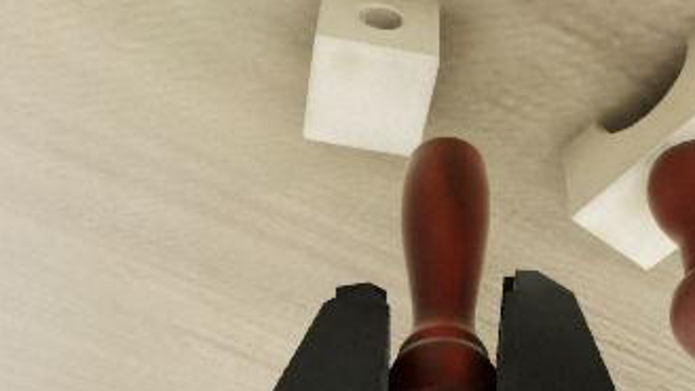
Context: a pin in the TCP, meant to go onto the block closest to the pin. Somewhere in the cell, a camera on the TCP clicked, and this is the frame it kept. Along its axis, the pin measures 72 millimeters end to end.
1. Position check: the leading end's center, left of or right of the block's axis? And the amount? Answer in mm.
right, 18.9 mm

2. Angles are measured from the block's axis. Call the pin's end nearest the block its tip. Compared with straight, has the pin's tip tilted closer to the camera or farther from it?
Farther from the camera.

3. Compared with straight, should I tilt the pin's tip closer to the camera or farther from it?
Closer to the camera.

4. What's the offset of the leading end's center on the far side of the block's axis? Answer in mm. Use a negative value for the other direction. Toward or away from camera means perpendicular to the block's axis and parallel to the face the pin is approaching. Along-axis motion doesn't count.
+2.3

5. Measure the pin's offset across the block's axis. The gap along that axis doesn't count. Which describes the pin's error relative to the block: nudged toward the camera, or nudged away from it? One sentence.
It's nudged away from the camera.

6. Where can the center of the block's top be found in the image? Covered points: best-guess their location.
(368, 101)

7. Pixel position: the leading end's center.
(446, 168)

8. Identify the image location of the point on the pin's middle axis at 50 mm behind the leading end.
(443, 330)

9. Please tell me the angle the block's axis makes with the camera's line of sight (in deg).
34°

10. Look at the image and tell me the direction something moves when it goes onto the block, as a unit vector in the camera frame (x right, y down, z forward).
[0.00, -0.65, 0.76]

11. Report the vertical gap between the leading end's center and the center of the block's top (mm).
19.8 mm

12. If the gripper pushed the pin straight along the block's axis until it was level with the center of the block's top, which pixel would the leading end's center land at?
(447, 117)

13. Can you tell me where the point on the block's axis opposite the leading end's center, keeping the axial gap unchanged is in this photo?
(361, 152)

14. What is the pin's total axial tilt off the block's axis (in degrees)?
3°

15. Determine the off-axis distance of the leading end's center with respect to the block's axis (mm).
19.1 mm
